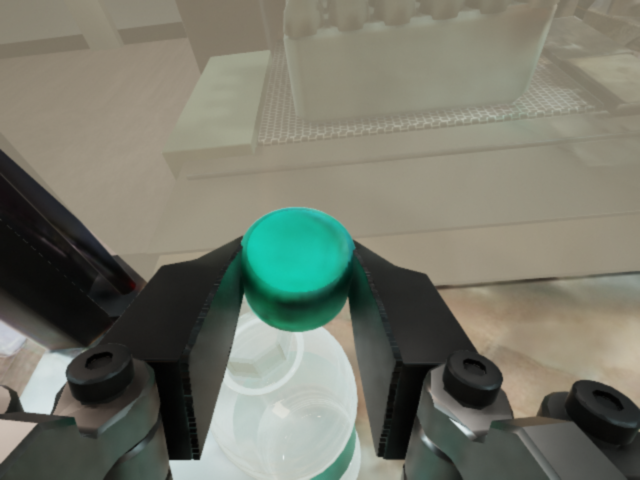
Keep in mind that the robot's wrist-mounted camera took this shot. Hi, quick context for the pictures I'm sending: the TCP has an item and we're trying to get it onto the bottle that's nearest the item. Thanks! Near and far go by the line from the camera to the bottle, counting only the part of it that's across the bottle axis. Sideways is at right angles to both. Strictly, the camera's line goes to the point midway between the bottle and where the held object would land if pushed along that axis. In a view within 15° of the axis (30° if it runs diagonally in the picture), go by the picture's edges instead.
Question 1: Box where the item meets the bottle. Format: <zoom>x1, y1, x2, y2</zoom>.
<zoom>140, 180, 440, 480</zoom>
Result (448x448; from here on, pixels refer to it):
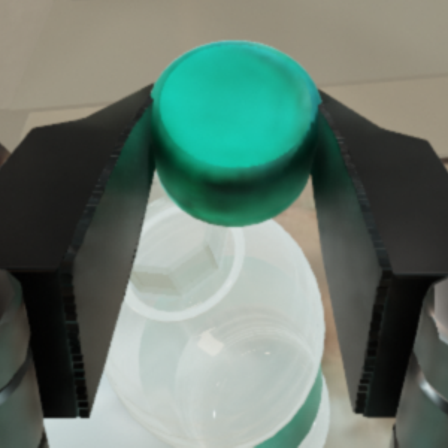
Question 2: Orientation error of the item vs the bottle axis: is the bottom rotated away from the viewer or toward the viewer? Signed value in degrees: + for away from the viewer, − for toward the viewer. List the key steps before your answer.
Bottom at [234, 153]
10 mm back along its center line: [235, 125]
If it were straight, that would be at [226, 121]
The difference has a component of 6.3 px toward the viewer
At about 4.26 px/mm, that's 6.3 / 4.26 = 1.5 mm
Its upper end leans asin(1.5 / 10) = 9° that way, so its bottom points away from the viewer
Final answer: 9
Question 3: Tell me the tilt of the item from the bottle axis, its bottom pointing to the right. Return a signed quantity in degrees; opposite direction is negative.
-7
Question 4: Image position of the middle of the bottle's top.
[161, 219]
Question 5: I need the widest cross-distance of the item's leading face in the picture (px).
157
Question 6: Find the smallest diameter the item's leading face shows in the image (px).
136
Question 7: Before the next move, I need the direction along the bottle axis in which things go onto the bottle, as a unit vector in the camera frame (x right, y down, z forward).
[0.10, 0.67, 0.74]
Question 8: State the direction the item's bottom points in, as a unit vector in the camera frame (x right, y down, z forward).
[-0.07, 0.60, 0.79]
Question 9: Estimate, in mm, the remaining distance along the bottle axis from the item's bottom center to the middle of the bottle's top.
16.1 mm
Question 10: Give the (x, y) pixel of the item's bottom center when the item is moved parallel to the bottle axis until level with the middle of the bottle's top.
[245, 195]
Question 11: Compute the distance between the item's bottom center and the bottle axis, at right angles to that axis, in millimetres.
19.0
